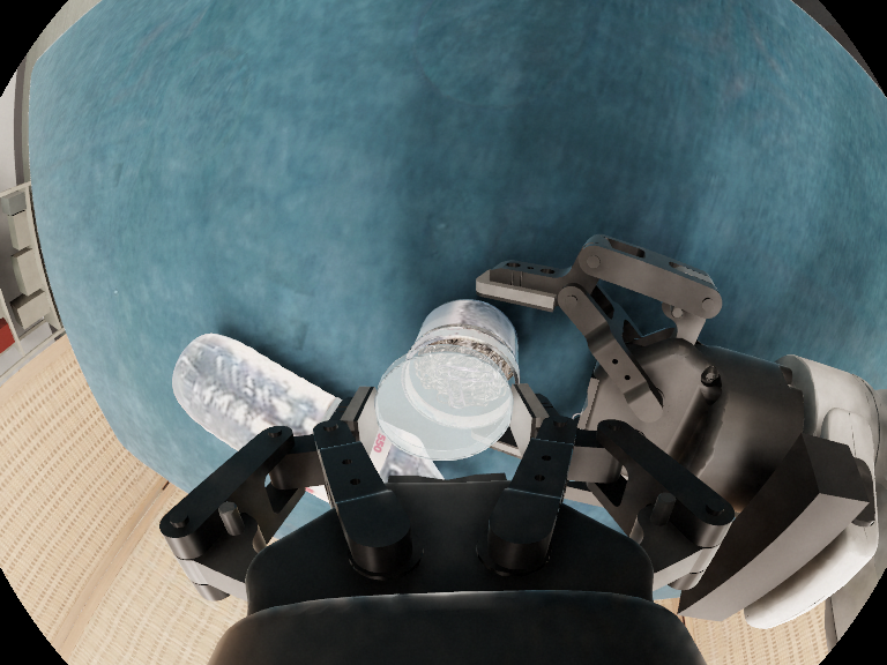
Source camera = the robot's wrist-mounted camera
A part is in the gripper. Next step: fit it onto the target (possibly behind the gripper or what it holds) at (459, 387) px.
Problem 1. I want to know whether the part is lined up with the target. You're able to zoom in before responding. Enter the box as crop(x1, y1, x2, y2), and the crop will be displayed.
crop(310, 180, 580, 450)
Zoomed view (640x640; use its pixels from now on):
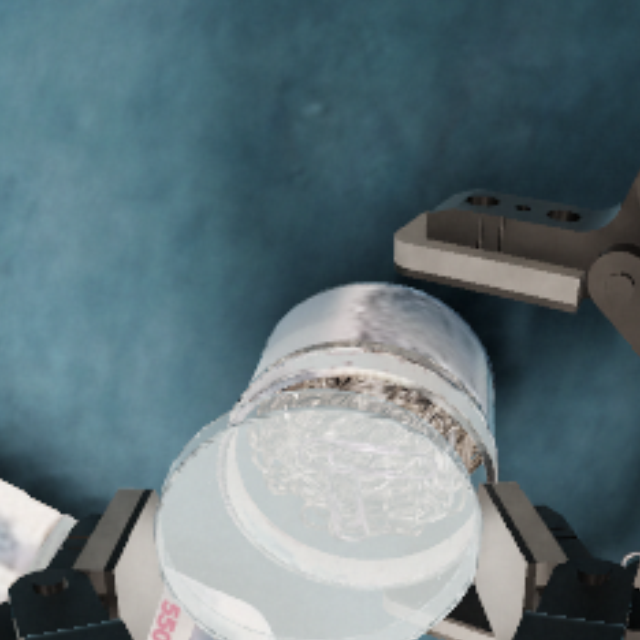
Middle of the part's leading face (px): (317, 529)
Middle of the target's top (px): (354, 491)
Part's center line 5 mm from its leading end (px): (318, 545)
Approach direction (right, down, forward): [0.17, -0.49, 0.85]
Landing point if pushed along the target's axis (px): (327, 491)
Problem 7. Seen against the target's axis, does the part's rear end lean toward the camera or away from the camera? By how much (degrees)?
Toward, 6°
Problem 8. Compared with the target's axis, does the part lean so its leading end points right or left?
Left
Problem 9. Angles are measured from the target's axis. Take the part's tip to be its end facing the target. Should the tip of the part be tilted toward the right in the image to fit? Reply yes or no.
yes
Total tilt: 11°
